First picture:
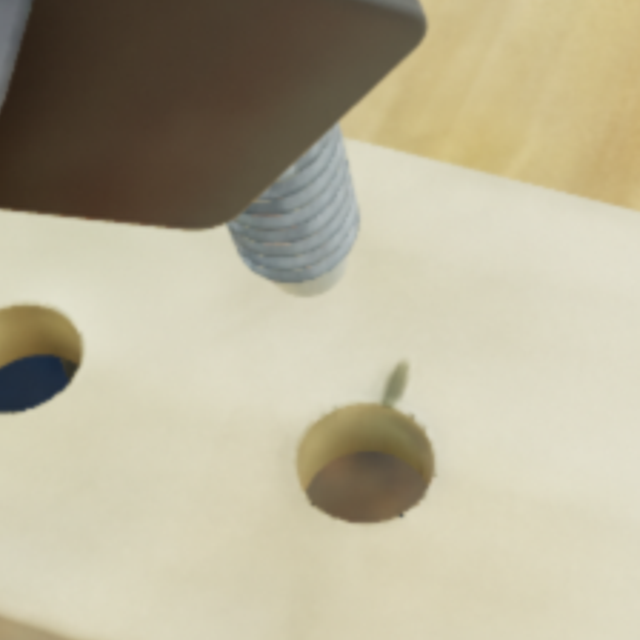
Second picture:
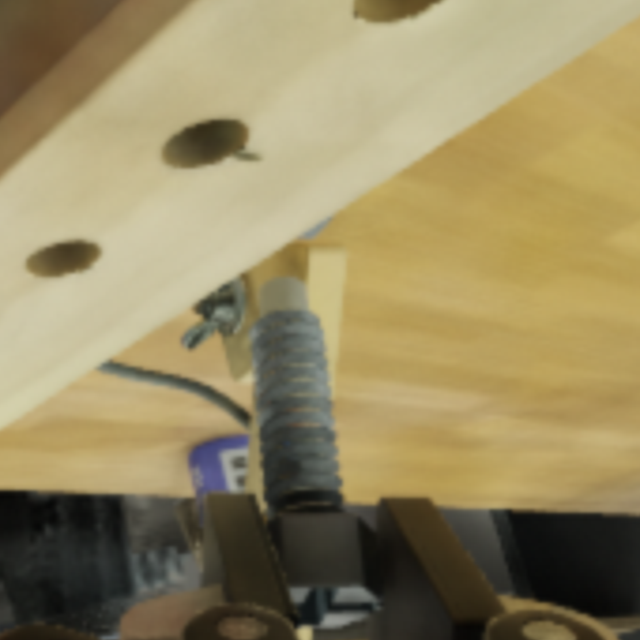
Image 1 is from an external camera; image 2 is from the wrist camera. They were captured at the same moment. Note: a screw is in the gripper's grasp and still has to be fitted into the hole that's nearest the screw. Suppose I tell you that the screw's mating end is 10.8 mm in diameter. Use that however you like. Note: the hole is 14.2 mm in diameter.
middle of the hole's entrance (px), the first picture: (365, 460)
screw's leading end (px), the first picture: (308, 262)
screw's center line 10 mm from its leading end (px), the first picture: (292, 211)
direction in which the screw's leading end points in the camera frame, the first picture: [0.05, 0.45, 0.89]
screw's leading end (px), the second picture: (282, 288)
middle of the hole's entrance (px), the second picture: (205, 145)
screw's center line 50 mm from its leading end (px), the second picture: (314, 599)
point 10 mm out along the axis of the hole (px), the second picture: (219, 199)
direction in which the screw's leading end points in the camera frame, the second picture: [0.00, -0.89, 0.45]
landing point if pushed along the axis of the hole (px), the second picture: (237, 129)
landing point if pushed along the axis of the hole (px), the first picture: (321, 430)
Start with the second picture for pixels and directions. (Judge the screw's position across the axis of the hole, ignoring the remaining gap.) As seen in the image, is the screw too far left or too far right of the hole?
Too far right
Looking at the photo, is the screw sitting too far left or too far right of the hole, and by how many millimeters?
Too far right, 5.6 mm
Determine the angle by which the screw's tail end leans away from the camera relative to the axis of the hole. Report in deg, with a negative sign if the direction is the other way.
-11
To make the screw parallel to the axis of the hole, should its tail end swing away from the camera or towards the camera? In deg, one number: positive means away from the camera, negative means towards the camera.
11
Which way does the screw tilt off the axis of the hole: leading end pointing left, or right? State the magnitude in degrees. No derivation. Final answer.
right, 8°
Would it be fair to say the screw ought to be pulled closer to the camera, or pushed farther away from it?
pushed
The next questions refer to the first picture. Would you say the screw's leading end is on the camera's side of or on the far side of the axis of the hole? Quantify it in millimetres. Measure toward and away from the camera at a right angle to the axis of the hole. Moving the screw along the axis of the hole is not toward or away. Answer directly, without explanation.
far side, 4.0 mm
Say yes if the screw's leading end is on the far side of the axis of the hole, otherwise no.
yes
